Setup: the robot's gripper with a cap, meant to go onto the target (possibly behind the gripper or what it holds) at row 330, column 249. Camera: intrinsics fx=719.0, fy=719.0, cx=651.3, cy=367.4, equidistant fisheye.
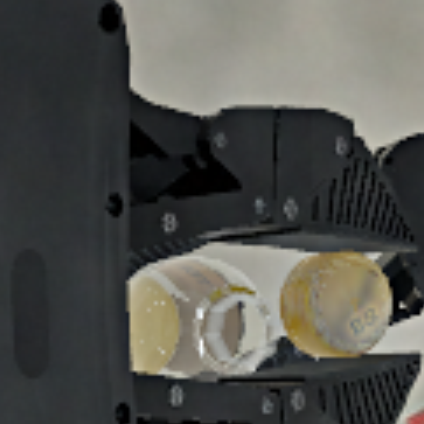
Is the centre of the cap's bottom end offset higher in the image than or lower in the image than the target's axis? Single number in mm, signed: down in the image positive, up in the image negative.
-7.2
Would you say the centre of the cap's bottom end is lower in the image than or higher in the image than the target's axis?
Higher
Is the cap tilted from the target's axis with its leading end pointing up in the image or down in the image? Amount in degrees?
0 degrees
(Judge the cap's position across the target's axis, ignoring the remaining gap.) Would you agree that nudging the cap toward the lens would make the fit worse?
No
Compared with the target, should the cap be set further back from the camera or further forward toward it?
Further forward
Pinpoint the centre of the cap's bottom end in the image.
[322, 305]
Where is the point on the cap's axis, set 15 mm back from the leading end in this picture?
[349, 304]
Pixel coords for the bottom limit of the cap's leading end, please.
[323, 357]
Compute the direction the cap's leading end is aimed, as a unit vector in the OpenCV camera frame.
[-0.85, -0.04, 0.52]
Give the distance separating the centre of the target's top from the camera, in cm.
25.7 cm
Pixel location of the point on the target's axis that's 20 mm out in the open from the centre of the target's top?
[274, 330]
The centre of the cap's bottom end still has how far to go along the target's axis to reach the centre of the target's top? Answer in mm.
Can't tell exactly from this far: roughly 33 to 60 mm. A closer look would settle it.
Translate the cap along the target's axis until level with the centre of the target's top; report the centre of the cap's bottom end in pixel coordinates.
[263, 308]
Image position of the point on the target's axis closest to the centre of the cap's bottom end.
[307, 330]
